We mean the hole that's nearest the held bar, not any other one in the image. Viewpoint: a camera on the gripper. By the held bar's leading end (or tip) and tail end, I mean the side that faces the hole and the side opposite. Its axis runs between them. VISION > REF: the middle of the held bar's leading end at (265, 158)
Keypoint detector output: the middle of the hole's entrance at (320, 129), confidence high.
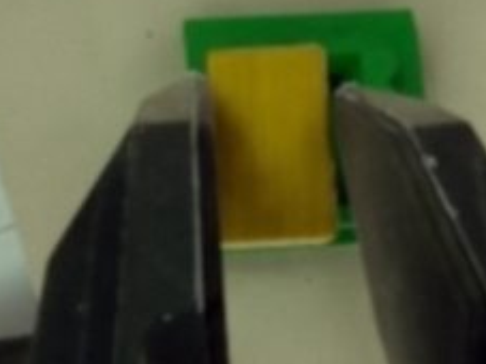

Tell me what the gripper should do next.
Tilt the held bar's tail end 5° to the right, pivoting on its leading end. Move the held bar 13 mm to the right and 8 mm toward the top of the picture. Then push it straight in.
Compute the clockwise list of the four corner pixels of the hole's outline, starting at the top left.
(264, 56), (361, 51), (376, 204), (277, 211)
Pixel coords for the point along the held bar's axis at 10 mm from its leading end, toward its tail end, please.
(269, 147)
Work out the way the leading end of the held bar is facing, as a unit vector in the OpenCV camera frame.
[0.01, 0.17, 0.99]
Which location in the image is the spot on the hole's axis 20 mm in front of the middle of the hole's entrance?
(346, 107)
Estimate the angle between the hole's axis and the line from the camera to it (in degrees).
15°
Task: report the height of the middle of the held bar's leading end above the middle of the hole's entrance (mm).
21 mm
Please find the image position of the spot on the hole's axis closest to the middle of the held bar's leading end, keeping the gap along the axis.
(348, 105)
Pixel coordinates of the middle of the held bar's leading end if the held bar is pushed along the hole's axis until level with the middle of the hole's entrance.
(249, 174)
